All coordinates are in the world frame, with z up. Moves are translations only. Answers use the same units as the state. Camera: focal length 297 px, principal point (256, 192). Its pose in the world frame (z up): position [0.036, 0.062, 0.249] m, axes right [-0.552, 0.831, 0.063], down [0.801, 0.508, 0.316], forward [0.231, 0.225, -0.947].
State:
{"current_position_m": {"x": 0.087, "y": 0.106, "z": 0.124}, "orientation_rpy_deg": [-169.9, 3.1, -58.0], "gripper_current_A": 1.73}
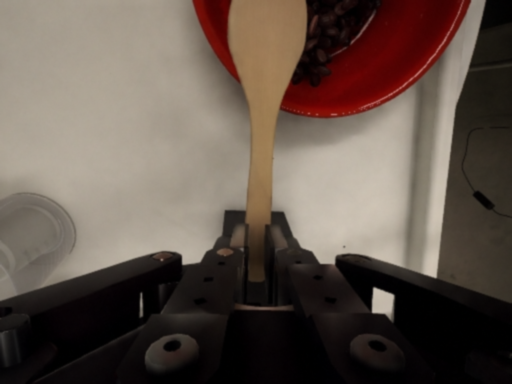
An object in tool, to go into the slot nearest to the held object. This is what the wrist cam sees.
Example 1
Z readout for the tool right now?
0.124 m
